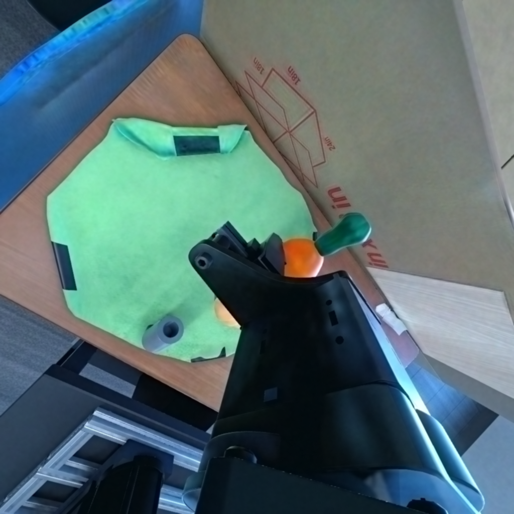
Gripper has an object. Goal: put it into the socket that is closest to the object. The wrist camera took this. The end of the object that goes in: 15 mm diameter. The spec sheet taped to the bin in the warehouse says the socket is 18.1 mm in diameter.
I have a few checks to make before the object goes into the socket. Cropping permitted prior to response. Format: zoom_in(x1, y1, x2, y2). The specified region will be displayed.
zoom_in(150, 280, 250, 380)
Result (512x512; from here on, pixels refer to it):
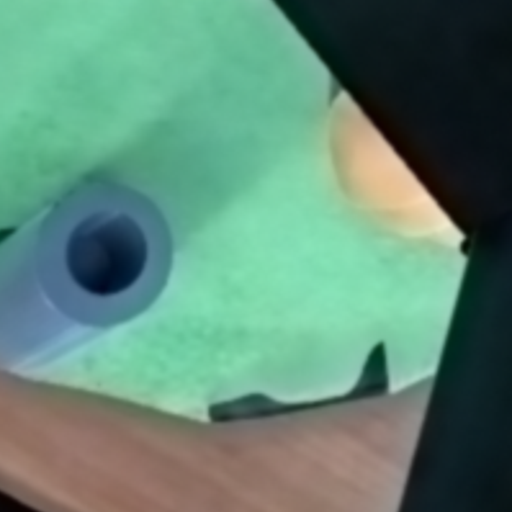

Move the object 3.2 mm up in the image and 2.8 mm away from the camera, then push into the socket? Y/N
Yes. It's already straight, so go ahead.
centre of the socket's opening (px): (107, 251)
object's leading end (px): (369, 112)
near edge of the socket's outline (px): (70, 274)
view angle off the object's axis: 43.5°
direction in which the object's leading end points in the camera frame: [-0.71, 0.49, 0.51]
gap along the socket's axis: 96.8 mm
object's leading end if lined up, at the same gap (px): (370, 89)
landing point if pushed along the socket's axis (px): (103, 271)
